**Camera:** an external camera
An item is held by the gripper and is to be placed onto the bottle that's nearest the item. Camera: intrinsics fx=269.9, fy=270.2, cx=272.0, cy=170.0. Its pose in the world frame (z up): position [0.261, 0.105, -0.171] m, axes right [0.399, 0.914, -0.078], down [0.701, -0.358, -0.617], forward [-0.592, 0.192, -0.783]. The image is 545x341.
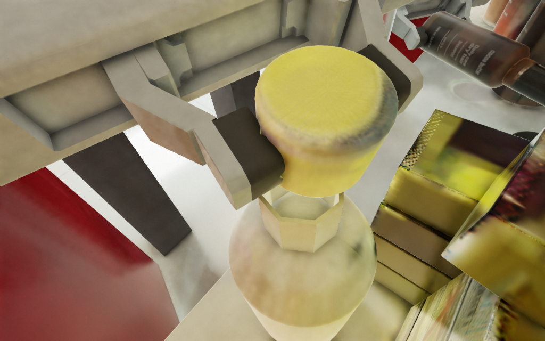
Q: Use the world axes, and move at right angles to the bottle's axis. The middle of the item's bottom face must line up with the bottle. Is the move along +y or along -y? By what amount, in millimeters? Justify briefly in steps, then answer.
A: Move right ≈ -3.2 mm, along [0.49, 0.87, 0.00]
Move farther from the camera ≈ -8.5 mm, along [-0.87, 0.49, 0.00]
y: -3.2 × 0.87 + -8.5 × 0.49 = -6.9 mm
So: -y, 6.9 mm

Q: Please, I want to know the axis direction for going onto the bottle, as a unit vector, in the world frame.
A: [0.00, 0.00, -1.00]

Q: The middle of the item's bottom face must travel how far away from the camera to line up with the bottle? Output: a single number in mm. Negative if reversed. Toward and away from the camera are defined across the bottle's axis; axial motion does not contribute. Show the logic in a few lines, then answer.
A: Lower end at [312, 148], bottle at [301, 185]
Gap along the axis ≈ 8.1 mm
Pushed straight on, it lands at [311, 165]
Its miss has a component of 20.7 px farther from the camera
Scale that way ≈ 2.43 px/mm
Offset = 20.7 / 2.43 = 8.5 mm
So: -8.5

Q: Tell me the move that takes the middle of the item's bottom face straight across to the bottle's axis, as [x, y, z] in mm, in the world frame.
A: [5.8, -7.0, 0.0]

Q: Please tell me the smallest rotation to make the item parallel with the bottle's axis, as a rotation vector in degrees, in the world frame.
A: [0, -11, 0]

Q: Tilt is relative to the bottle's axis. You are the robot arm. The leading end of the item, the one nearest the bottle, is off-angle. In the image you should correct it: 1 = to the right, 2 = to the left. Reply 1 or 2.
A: 1

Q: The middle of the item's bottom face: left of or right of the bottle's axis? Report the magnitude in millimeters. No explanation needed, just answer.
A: right, 3.2 mm

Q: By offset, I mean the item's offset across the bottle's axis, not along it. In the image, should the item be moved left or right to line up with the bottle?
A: Left

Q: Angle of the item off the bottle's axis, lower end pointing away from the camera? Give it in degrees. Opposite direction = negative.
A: 10

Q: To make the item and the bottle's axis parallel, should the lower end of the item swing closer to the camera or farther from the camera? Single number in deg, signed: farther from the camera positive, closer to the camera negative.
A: -10
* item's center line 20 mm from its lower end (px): [323, 105]
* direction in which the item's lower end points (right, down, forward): [0.00, 0.47, 0.89]
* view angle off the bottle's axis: 35°
